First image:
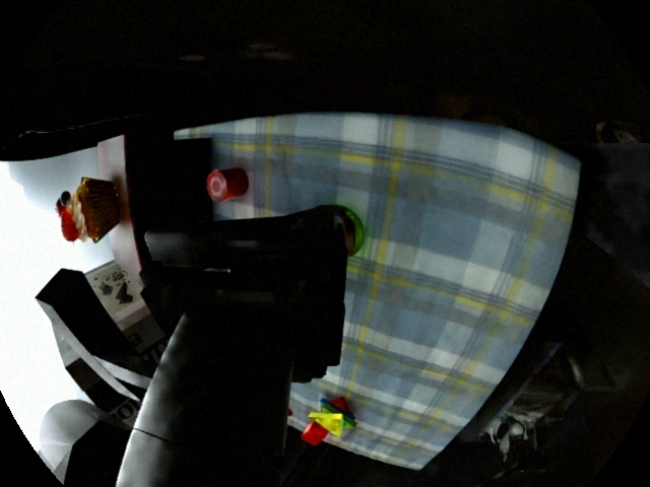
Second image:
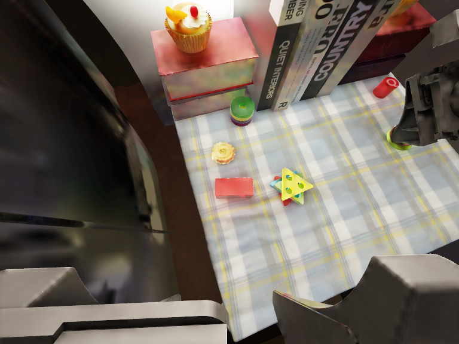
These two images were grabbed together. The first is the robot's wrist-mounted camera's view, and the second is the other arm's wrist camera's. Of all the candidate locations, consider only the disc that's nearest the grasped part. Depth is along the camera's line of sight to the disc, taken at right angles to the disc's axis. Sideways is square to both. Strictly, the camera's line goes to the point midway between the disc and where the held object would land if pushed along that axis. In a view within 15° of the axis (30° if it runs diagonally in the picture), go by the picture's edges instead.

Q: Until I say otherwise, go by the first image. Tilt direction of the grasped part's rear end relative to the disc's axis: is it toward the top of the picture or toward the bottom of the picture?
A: down
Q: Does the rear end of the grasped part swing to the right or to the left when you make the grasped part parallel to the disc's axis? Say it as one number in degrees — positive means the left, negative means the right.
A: +4
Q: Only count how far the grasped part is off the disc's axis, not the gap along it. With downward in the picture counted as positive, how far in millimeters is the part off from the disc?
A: -1.6 mm
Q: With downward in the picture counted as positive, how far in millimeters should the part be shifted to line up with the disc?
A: +1.6 mm
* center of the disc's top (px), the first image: x=334, y=233
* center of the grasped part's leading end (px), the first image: x=329, y=232
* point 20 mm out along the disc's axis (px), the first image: x=323, y=241
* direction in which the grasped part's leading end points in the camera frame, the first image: [0.36, -0.49, 0.80]
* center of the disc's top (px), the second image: x=401, y=138
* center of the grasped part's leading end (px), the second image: x=403, y=135
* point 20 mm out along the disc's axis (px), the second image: x=411, y=132
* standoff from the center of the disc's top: 4.5 mm
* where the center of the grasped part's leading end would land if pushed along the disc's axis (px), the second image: x=400, y=136
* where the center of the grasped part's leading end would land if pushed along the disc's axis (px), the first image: x=331, y=231
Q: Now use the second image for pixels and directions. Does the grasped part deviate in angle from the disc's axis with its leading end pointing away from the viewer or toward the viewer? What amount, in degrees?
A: 10° away
